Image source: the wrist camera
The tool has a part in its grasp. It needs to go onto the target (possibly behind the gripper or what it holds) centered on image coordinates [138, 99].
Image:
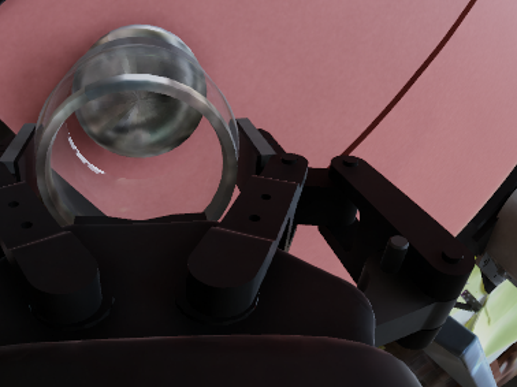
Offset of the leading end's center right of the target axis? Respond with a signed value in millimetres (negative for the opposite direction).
-0.5
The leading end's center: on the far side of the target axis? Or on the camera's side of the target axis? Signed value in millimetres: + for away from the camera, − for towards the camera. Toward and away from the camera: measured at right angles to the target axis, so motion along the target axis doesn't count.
4.8
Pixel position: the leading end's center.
(136, 115)
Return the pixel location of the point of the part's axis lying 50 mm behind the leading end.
(136, 161)
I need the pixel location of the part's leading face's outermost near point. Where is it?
(140, 40)
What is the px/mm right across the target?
2.0
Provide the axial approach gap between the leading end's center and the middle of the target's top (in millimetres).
11.5 mm
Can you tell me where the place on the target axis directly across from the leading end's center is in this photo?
(138, 106)
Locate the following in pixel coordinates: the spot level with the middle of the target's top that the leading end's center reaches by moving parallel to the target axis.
(137, 108)
